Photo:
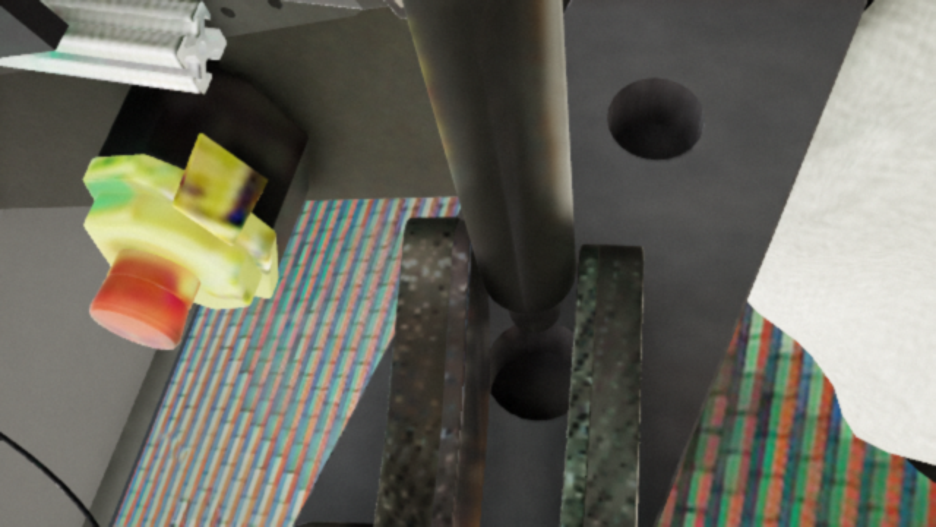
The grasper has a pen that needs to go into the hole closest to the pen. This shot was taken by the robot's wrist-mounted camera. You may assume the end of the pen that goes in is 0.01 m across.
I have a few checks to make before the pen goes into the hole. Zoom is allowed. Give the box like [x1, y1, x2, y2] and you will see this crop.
[380, 60, 790, 470]
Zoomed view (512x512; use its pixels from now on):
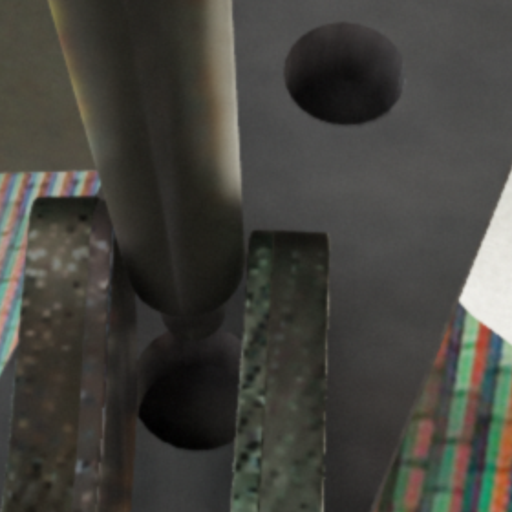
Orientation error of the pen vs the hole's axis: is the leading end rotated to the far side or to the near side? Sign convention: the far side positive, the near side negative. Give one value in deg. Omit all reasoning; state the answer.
3
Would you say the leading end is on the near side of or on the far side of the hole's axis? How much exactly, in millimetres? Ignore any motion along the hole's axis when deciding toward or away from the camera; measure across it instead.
0.1 mm to the near side
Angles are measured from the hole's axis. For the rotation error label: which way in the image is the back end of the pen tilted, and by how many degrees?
Left, 2°
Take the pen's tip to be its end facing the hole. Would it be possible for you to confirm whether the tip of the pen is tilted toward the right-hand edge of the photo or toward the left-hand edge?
It is tilted toward the right-hand edge.
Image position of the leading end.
[193, 309]
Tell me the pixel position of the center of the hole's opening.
[197, 386]
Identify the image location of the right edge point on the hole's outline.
[264, 383]
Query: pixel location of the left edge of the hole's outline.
[130, 389]
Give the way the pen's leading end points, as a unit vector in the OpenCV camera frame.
[0.11, 0.36, 0.93]
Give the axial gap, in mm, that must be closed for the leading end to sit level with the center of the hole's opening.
22.3 mm
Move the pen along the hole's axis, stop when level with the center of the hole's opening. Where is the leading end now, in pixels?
[196, 387]
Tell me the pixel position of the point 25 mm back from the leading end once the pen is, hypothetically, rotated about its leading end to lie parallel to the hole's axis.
[187, 186]
